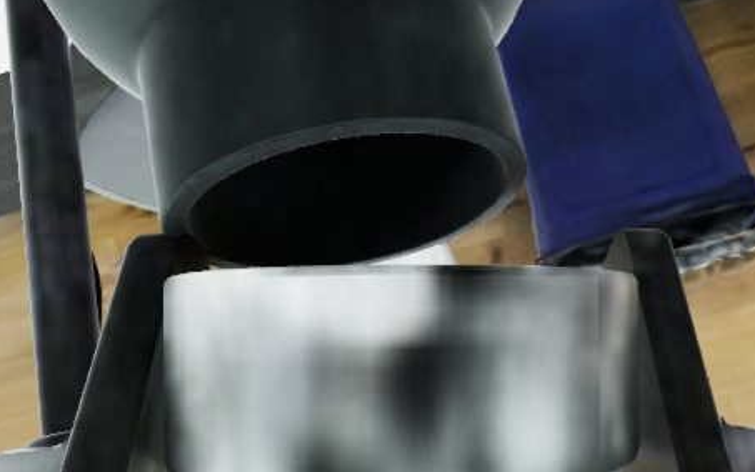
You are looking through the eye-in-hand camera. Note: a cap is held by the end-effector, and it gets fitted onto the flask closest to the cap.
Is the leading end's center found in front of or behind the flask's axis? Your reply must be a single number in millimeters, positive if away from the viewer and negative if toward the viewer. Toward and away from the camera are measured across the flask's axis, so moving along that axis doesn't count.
-4.2
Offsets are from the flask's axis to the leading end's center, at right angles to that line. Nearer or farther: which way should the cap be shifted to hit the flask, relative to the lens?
Farther
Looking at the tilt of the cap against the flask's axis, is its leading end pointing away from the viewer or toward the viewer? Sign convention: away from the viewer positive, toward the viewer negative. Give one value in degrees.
-13
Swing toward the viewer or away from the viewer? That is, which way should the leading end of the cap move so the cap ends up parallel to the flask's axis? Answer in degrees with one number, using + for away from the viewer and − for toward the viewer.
13
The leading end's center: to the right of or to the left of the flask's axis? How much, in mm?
Right, 5.0 mm
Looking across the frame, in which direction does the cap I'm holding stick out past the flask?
To the right.
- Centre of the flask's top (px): (355, 214)
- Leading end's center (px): (408, 279)
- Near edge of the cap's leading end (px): (399, 263)
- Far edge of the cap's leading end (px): (413, 287)
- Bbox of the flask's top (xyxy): [161, 120, 528, 274]
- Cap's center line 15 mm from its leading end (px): (409, 397)
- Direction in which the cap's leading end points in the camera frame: [-0.01, -1.00, 0.02]
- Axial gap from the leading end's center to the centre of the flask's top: 11.7 mm
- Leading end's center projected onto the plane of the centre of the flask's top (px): (389, 195)
